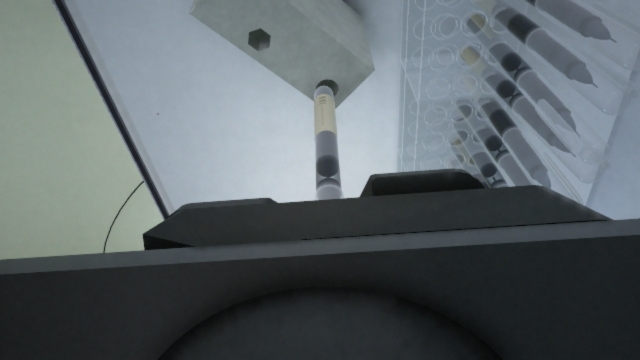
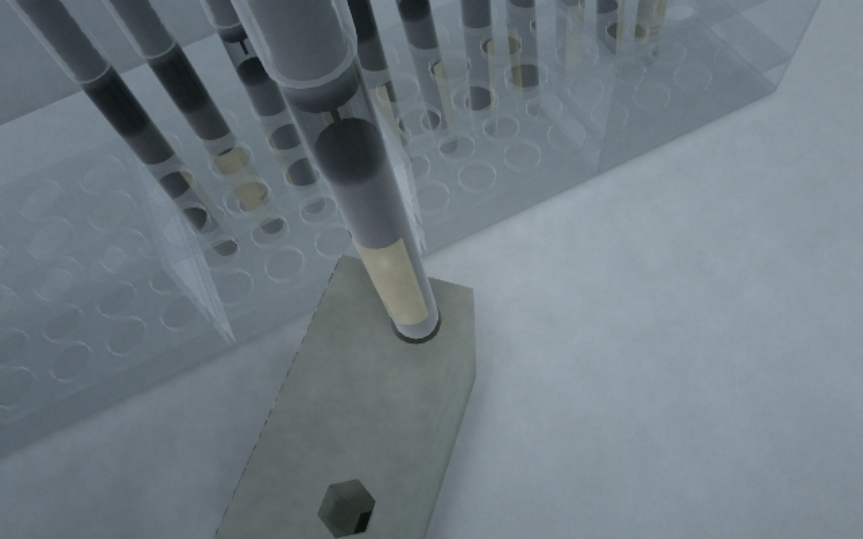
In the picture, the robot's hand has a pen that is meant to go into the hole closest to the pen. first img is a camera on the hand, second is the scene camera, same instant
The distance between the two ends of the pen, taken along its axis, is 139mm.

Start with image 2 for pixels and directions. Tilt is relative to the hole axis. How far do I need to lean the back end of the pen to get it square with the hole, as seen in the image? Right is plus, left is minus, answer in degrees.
3.7°
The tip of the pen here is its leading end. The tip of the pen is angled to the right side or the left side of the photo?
It is angled to the right side.
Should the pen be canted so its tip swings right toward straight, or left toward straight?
Left
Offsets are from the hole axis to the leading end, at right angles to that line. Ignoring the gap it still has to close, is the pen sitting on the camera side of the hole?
Yes
